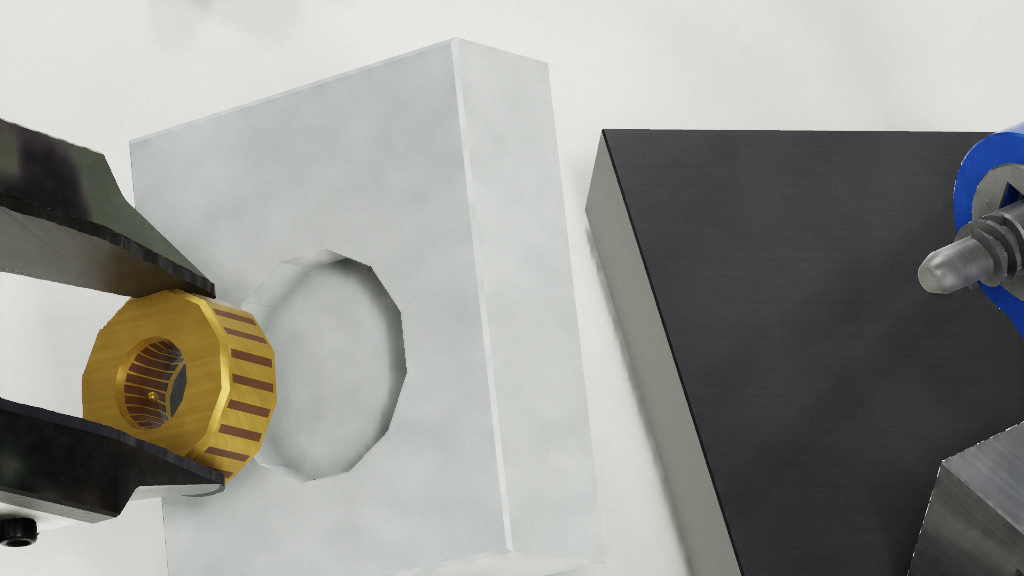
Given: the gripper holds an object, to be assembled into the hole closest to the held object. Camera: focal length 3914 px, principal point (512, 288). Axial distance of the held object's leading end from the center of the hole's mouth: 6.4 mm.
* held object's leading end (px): (205, 397)
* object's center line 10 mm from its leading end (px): (159, 385)
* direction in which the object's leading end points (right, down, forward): [0.59, 0.19, 0.78]
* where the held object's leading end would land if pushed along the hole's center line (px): (233, 401)
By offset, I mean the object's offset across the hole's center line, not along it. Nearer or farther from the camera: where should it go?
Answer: nearer
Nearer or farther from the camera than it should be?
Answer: farther
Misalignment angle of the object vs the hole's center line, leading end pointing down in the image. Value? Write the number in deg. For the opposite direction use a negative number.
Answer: 4
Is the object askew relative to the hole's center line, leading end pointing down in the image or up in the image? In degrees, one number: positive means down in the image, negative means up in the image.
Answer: 4
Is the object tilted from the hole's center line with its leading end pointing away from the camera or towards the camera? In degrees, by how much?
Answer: 1 degree towards
